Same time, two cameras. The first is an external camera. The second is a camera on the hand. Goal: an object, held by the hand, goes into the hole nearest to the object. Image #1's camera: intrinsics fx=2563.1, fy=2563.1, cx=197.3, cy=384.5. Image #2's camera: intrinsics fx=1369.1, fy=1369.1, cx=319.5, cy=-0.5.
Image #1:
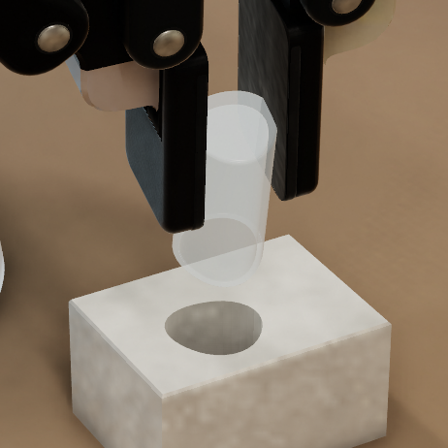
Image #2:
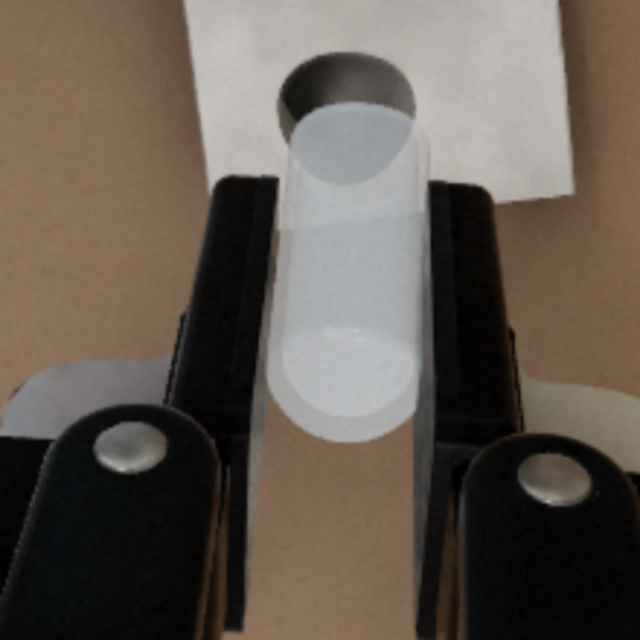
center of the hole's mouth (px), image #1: (215, 327)
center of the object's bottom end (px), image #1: (219, 249)
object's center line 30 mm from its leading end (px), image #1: (231, 140)
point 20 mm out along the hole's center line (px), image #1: (215, 228)
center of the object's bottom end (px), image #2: (359, 155)
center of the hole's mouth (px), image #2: (346, 116)
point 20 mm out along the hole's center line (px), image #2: (356, 162)
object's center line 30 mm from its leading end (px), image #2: (348, 354)
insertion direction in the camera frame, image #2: [-0.04, -0.17, 0.99]
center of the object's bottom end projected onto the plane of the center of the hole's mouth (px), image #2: (350, 119)
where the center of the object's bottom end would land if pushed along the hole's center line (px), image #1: (219, 327)
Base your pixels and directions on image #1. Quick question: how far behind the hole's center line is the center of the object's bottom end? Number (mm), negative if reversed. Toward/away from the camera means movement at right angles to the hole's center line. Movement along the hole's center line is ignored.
0
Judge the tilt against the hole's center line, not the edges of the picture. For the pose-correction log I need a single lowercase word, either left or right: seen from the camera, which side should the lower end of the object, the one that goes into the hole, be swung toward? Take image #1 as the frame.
right
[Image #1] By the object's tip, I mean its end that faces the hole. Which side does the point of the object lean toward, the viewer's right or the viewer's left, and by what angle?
The viewer's left, 4°
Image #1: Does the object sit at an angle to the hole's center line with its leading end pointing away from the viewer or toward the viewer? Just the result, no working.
away
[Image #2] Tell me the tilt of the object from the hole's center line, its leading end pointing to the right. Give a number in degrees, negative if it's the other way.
5
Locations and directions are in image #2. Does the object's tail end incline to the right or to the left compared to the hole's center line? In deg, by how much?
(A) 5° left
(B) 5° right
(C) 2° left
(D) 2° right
A
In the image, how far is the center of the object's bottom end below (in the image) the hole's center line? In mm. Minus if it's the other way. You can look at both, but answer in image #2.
0
